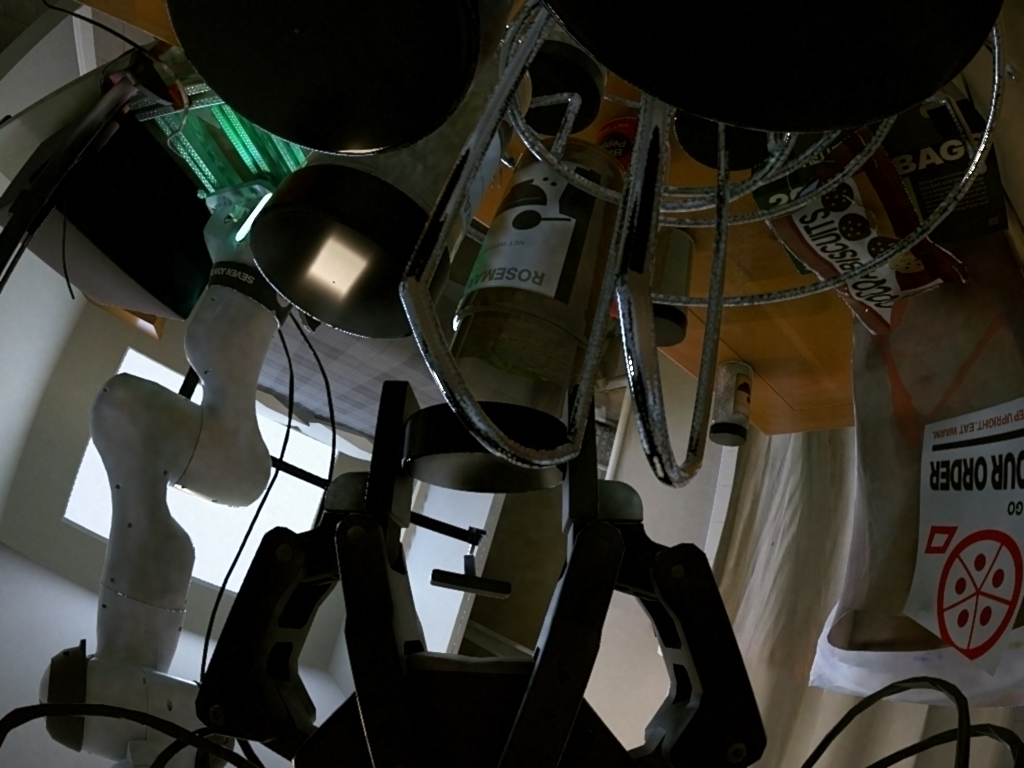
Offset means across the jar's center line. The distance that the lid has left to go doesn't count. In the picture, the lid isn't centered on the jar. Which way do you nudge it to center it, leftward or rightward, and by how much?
Rightward, 2.1 mm
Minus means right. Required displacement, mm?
-2.1 mm
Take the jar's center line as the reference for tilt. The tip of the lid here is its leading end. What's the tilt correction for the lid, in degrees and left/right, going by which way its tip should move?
13° right
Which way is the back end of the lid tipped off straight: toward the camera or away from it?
The back end is tipped toward the camera.
